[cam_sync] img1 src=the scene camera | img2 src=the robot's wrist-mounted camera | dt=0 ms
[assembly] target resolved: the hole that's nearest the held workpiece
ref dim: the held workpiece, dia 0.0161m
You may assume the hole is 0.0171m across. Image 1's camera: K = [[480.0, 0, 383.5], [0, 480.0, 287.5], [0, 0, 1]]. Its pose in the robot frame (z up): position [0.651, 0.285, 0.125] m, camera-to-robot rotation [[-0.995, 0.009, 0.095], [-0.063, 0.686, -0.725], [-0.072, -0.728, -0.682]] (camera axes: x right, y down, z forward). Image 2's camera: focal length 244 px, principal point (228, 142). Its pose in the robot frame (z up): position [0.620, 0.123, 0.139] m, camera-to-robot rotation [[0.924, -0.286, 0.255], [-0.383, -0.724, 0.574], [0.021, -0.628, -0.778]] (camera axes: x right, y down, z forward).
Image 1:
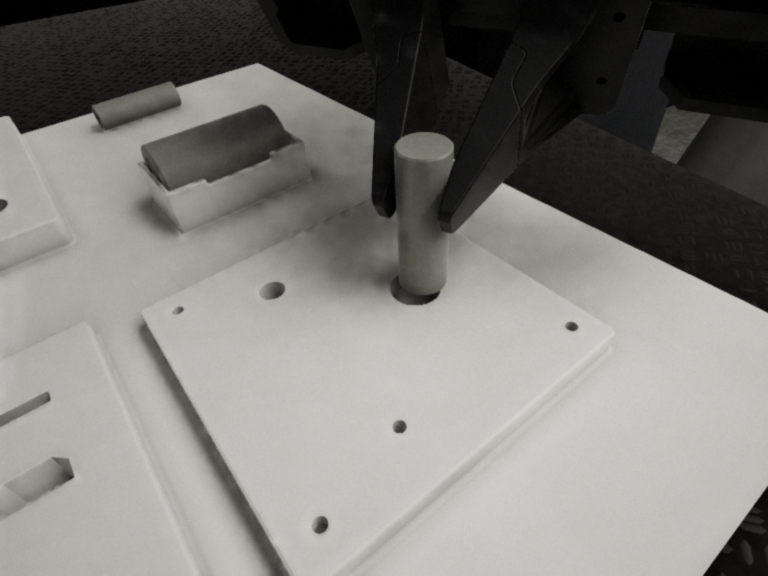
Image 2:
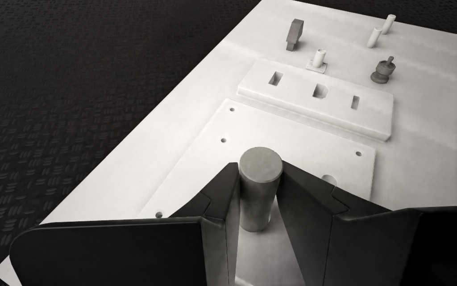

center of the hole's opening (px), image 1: (415, 286)
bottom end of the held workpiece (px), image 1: (422, 279)
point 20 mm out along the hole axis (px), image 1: (413, 239)
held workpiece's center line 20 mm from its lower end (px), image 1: (423, 232)
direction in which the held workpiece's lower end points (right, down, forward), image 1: [0.05, 0.71, 0.70]
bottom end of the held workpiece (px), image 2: (252, 217)
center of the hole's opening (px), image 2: (254, 212)
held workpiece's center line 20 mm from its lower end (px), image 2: (255, 199)
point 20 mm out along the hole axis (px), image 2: (258, 195)
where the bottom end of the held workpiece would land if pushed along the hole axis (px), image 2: (252, 218)
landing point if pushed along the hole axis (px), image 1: (422, 282)
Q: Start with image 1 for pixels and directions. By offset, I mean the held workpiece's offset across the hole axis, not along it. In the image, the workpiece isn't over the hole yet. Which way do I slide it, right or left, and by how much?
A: Left, 3 mm
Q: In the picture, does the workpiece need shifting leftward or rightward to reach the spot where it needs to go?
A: It needs shifting leftward.
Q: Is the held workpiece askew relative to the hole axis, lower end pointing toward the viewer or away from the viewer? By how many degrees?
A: 1° away
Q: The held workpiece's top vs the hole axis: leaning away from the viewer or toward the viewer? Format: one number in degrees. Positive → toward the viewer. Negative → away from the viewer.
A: 1
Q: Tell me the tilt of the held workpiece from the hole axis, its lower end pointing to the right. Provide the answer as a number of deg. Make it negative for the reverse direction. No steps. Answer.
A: -1
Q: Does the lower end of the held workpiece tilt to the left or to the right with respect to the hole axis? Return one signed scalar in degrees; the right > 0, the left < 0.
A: -1
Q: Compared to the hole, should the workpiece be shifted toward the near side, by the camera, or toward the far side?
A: Toward the near side, 2 mm.
